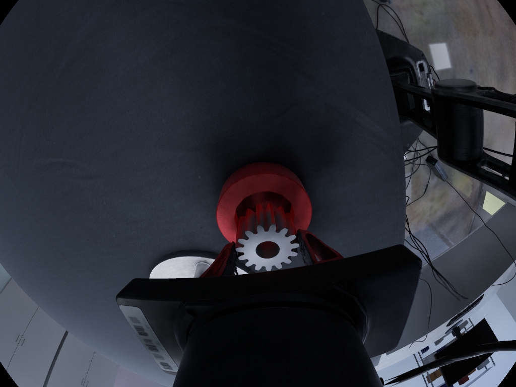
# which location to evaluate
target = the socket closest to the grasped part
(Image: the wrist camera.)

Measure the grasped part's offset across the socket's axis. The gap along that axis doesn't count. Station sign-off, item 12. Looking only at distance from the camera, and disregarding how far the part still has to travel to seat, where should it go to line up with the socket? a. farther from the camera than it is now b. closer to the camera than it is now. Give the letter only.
b
